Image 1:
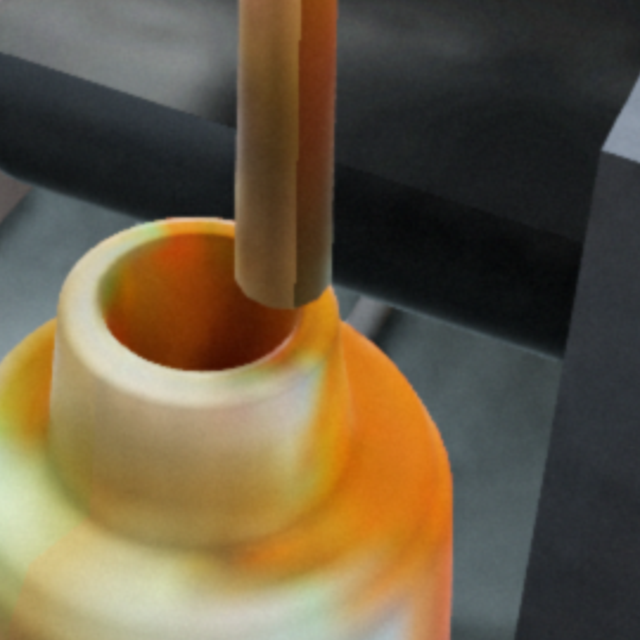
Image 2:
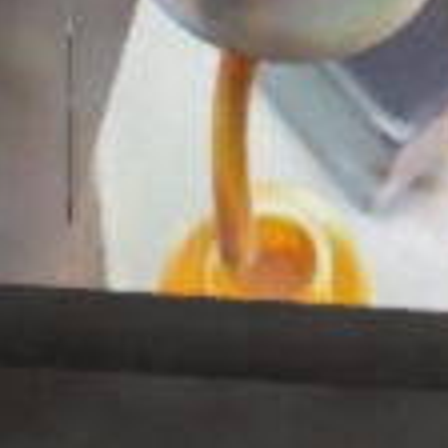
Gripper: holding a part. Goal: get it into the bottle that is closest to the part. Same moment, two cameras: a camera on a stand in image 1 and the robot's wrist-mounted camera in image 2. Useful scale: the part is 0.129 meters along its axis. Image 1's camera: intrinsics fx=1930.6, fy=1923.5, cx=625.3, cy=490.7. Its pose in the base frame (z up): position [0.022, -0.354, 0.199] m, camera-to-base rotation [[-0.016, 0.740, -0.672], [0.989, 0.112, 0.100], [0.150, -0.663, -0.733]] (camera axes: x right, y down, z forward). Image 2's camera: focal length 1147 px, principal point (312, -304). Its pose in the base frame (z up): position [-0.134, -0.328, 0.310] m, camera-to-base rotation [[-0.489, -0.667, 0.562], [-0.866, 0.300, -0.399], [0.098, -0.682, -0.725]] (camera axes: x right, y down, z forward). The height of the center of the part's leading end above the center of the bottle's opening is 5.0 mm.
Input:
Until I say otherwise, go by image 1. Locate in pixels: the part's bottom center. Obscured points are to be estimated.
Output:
(284, 279)
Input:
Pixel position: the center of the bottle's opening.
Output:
(200, 301)
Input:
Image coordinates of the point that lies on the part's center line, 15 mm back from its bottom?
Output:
(273, 125)
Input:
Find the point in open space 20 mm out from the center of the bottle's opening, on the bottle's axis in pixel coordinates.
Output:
(197, 79)
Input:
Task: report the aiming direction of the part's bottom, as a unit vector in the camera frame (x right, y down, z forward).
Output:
[-0.09, 0.59, 0.81]
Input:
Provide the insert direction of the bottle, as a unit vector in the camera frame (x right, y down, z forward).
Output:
[-0.15, 0.66, 0.73]
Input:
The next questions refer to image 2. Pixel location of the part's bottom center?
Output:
(236, 255)
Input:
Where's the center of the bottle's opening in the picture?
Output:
(273, 257)
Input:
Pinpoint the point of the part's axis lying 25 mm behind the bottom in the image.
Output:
(245, 182)
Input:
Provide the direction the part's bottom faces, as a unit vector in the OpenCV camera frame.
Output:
[-0.09, 0.77, 0.64]
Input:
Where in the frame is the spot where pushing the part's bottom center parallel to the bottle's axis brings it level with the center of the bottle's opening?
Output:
(235, 264)
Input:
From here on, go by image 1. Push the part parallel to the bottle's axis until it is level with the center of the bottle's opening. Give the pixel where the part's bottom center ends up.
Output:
(283, 330)
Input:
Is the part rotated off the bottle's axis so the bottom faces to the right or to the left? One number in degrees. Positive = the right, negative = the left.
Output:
4
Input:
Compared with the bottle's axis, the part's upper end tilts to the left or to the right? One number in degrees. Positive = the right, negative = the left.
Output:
-4
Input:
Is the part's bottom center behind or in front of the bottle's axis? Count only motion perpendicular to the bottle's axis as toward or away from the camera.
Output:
in front
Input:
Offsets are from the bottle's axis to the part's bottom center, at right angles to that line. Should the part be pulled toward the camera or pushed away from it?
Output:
pushed
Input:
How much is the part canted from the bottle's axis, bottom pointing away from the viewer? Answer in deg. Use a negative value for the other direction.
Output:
6
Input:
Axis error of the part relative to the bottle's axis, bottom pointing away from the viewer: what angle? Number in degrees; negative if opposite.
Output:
6
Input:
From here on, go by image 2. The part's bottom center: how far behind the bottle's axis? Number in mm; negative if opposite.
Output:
-2.4
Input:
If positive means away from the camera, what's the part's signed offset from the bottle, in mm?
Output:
-2.4 mm
